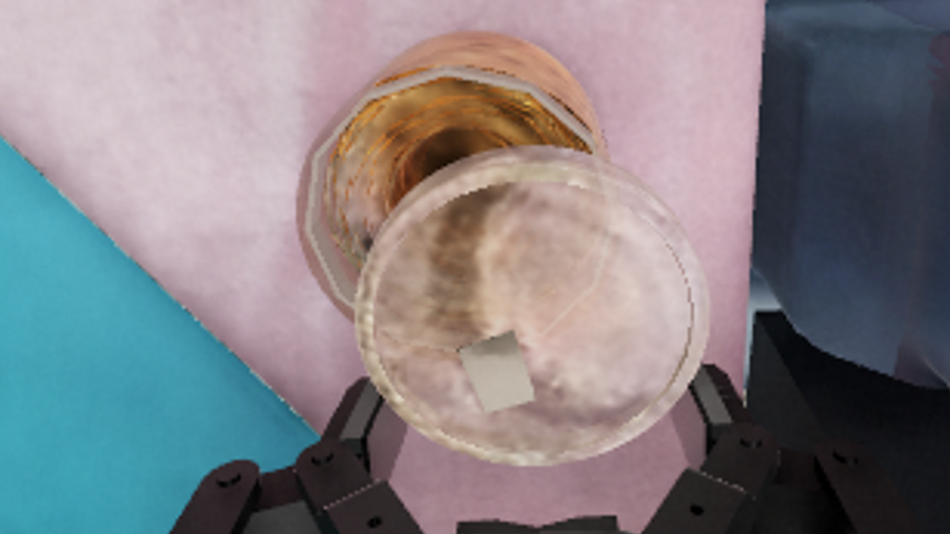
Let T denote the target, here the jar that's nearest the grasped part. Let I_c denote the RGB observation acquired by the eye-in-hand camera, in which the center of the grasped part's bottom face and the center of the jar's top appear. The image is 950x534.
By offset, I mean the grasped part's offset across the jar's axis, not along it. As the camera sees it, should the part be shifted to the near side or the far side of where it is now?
the near side
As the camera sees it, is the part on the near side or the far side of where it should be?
the far side
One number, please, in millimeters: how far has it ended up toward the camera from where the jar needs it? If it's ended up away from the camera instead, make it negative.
-19 mm
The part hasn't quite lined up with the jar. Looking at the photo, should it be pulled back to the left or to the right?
It should be pulled back to the left.
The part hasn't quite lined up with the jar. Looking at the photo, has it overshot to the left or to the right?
It has overshot to the right.
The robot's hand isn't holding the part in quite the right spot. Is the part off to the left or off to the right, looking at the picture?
It's off to the right.
